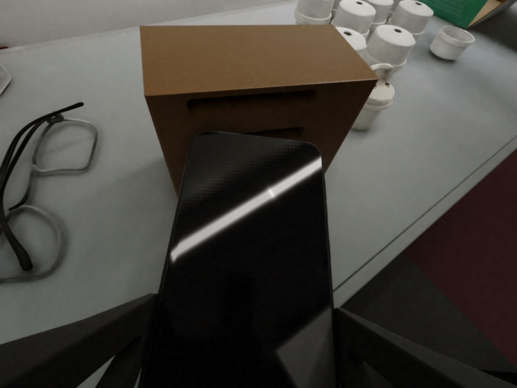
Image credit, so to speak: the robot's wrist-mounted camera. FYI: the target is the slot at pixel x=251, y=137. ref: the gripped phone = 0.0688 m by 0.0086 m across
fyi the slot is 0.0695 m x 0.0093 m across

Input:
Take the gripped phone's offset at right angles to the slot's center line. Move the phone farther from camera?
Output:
Yes
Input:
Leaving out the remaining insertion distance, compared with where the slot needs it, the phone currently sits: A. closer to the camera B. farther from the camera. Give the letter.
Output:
A
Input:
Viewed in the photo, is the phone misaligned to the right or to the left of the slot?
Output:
Right
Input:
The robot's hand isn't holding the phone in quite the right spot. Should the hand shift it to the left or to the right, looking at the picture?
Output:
It should shift it to the left.
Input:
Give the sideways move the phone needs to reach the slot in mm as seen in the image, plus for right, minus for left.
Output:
-3.4 mm
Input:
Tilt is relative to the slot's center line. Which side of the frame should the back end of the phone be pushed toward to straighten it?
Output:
Right
